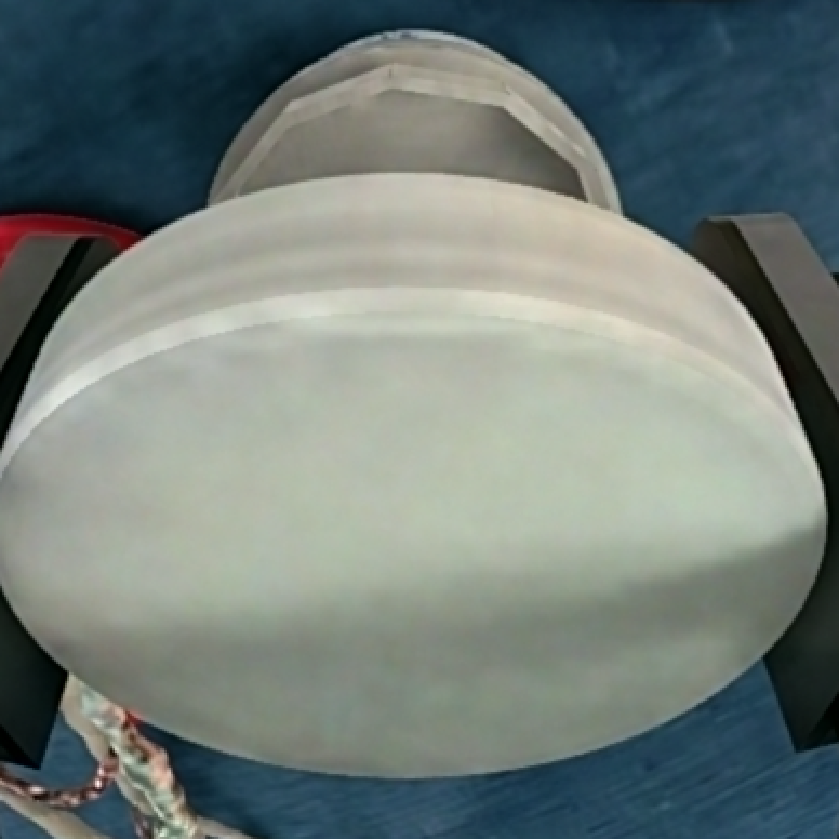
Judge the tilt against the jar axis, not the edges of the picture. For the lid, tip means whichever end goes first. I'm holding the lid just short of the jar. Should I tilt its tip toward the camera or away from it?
Away from the camera.
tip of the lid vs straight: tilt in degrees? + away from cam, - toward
-19°
